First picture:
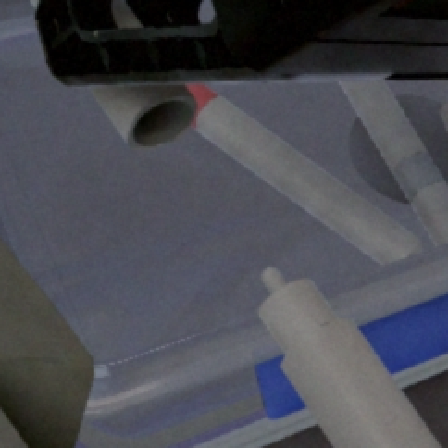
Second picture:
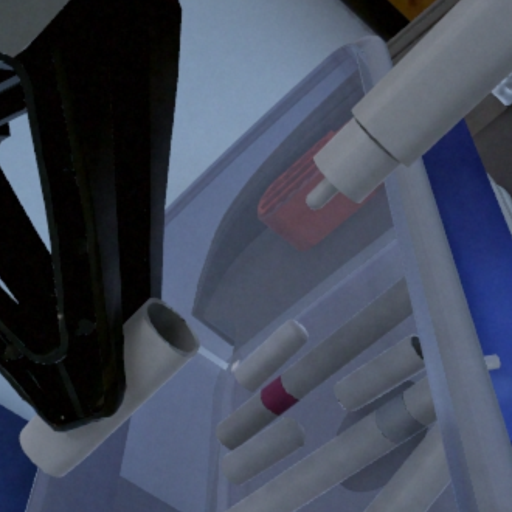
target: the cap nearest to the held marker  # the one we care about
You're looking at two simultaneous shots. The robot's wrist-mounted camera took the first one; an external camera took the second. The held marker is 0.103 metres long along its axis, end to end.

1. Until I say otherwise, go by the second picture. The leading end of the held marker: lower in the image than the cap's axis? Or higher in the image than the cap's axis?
lower
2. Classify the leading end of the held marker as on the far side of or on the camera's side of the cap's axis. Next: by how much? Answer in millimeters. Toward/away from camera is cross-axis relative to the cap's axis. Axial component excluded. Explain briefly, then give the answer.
The second picture: leading end at (308, 206), cap at (171, 327)
The first picture: leading end at (266, 269), cap at (162, 123)
Let g be the gap along the axis, d the offset away from the second picture's camera, and s the offset downward in the second picture
s ≈ 1.6 mm
In the second picture it looks 29.5 mm out along the axis: 0.91 g + 0.42 d = 29.5
In the first picture it looks 0.1 mm across the axis (right is positive): 0.75 d - 0.66 s = 0.1
Solving: g = 31.7 mm, d = 1.5 mm
Answer: far side, 1.5 mm
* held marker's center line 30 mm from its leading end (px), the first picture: (364, 414)
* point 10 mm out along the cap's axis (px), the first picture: (193, 166)
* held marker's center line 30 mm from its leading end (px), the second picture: (453, 67)
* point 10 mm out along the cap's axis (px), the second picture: (209, 289)
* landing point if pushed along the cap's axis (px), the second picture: (180, 331)
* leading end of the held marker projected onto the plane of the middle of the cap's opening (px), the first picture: (167, 128)
